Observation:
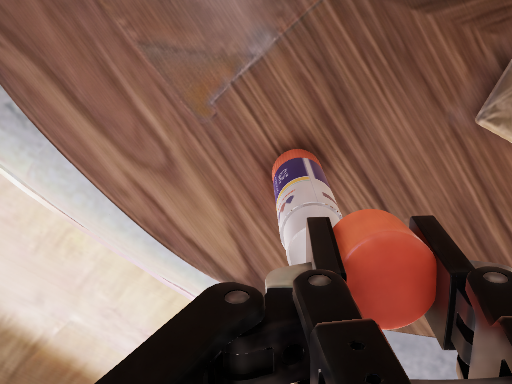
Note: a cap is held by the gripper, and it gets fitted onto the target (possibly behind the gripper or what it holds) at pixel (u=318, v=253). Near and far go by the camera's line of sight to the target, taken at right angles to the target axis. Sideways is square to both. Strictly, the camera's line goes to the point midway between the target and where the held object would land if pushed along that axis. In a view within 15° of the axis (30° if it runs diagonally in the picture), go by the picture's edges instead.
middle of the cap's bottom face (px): [368, 252]
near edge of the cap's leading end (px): [354, 211]
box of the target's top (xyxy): [286, 224, 350, 281]
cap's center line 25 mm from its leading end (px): [388, 281]
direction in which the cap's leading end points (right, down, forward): [-0.01, -0.19, 0.98]
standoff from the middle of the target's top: 38 mm
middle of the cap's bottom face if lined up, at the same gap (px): [333, 308]
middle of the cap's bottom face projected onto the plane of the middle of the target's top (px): [347, 206]

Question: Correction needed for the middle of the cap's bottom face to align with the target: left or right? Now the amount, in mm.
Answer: left, 16 mm

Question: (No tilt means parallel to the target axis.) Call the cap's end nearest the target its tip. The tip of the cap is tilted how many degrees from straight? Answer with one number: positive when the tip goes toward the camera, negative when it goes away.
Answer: -8°

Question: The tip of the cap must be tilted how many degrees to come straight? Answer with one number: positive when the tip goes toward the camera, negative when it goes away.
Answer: +8°

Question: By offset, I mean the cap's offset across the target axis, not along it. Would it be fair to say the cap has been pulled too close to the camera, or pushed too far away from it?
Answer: pulled

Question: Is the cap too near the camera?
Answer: Yes
